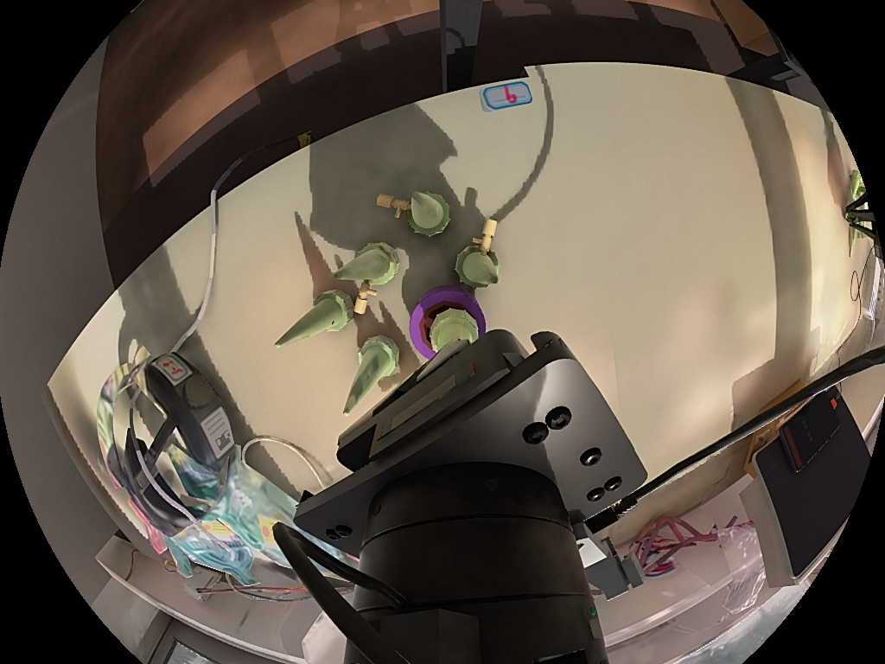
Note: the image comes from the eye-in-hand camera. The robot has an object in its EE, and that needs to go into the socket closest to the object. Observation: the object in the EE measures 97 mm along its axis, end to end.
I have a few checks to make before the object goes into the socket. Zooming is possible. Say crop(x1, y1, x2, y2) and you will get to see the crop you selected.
crop(380, 270, 500, 390)
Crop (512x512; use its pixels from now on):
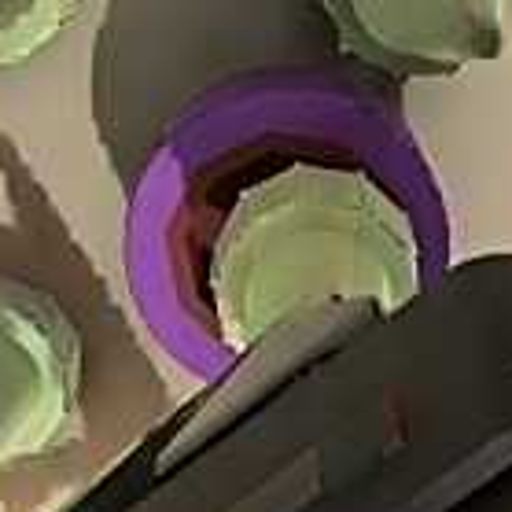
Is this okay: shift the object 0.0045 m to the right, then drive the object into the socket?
No. That move goes the wrong way. Tilt the object's rear end 7° toward the viewer, pivoting on its leading end. Move the object 0.0045 m to the left. Then slide it straight in.
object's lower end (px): [314, 257]
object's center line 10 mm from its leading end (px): [316, 283]
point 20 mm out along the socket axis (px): [286, 287]
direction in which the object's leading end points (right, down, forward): [0.01, -0.39, 0.92]
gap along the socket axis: 0.0046 m
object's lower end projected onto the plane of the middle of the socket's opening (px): [314, 249]
